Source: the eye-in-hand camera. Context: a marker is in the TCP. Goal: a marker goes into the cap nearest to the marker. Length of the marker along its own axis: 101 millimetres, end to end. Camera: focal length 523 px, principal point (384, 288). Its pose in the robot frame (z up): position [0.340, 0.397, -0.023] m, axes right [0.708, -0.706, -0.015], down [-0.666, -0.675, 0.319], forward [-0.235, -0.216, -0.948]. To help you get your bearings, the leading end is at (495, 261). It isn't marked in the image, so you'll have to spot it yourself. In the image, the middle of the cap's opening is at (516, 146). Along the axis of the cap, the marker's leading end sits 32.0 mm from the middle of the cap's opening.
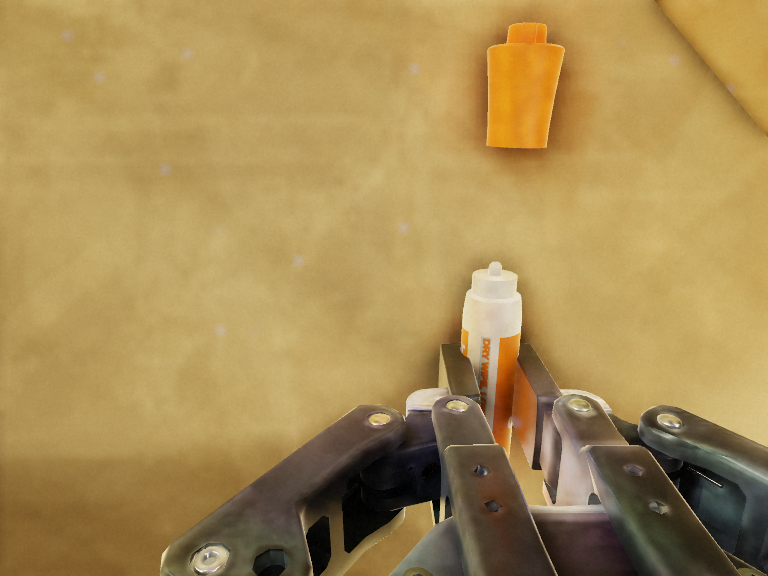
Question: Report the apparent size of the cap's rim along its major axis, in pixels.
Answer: 54

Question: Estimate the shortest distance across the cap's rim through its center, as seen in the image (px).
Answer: 3

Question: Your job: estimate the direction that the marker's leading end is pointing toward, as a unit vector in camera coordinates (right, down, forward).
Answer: [0.01, -0.95, -0.31]

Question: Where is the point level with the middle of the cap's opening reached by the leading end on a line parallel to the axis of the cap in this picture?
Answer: (506, 145)

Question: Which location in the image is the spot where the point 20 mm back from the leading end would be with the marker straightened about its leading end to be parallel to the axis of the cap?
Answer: (489, 326)

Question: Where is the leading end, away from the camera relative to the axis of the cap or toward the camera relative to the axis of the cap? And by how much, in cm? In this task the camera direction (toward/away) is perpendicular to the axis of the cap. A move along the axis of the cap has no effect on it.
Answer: Can't tell exactly from this view: somewhere between 1.1 cm toward and 0.8 cm away. I'd look again from closer, or from another side.

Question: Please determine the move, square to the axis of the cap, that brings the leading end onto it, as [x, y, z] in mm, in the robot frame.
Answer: [1.6, -1.6, 0.9]

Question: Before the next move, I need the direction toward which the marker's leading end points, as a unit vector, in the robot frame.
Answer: [0.71, 0.70, -0.01]

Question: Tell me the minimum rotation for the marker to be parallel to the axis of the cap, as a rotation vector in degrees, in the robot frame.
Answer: [1, -1, -1]

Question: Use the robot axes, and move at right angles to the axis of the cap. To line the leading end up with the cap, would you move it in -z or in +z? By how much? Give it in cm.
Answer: 0.1 cm +z
